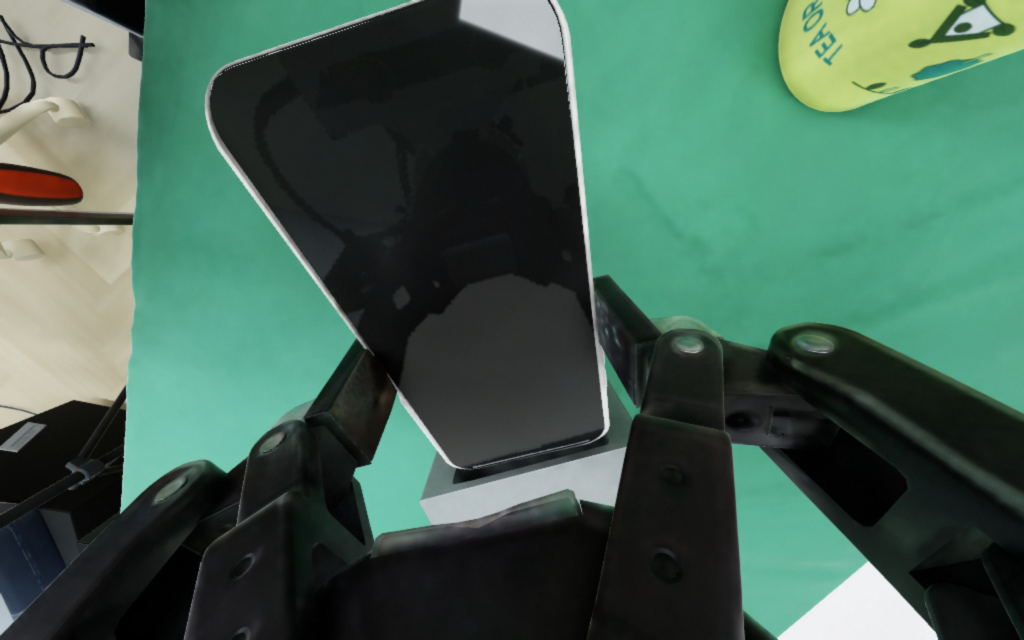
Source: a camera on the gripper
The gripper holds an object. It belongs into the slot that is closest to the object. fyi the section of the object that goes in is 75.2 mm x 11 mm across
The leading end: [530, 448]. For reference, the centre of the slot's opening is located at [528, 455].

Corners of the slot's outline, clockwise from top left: [456, 465], [602, 426], [610, 444], [451, 485]
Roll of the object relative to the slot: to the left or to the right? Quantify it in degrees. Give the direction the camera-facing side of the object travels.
Right, 1°
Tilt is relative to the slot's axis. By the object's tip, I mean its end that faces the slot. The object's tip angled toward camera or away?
away
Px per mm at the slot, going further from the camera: 1.5
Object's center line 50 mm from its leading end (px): [503, 378]
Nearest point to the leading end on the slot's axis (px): [526, 449]
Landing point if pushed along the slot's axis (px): [532, 453]
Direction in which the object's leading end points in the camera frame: [0.24, 0.78, 0.58]
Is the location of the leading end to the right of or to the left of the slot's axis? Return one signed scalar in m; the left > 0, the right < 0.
-0.0019
